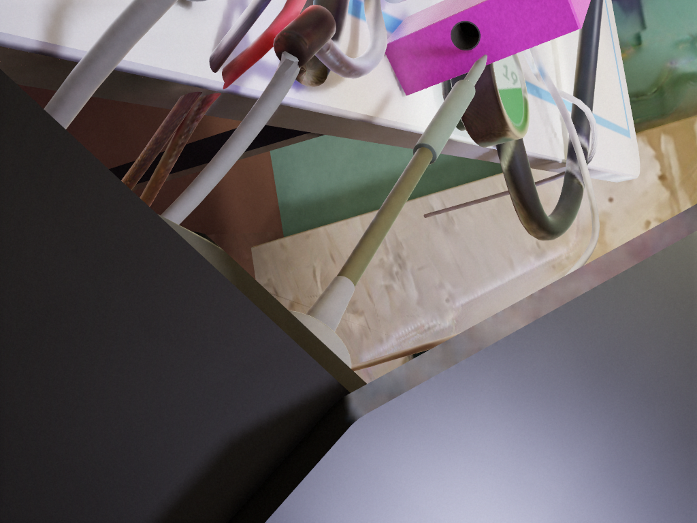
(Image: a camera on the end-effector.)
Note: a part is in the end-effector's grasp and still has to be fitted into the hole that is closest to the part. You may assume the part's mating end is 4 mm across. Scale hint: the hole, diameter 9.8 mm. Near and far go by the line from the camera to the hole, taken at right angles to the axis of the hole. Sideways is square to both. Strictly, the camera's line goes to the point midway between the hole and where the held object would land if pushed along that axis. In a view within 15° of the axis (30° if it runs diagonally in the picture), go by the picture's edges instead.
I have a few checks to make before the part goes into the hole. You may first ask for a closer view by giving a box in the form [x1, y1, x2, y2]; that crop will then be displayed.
[440, 0, 560, 120]
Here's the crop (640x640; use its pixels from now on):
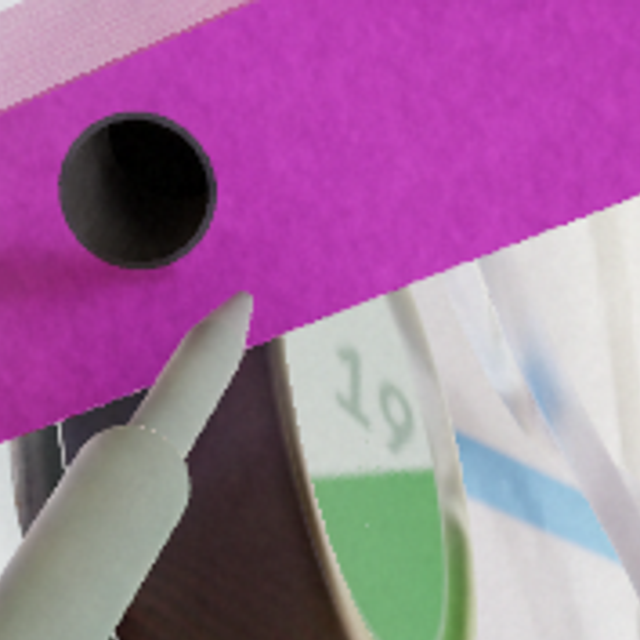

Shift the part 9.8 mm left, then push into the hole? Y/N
No. Tilt the part's rear end 3 degrees closer to the camera, pivoting on its leading end. Then make that move, and guide it straight in.

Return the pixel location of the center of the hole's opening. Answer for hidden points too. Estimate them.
(137, 191)

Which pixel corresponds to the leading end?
(243, 299)

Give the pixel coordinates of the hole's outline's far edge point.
(102, 251)

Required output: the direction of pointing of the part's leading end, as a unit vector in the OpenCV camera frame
[0.38, -0.60, 0.70]

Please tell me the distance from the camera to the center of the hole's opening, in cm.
28.2 cm

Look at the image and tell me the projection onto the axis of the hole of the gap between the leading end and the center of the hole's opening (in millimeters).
6.3

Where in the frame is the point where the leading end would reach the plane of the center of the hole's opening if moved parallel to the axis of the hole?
(262, 264)
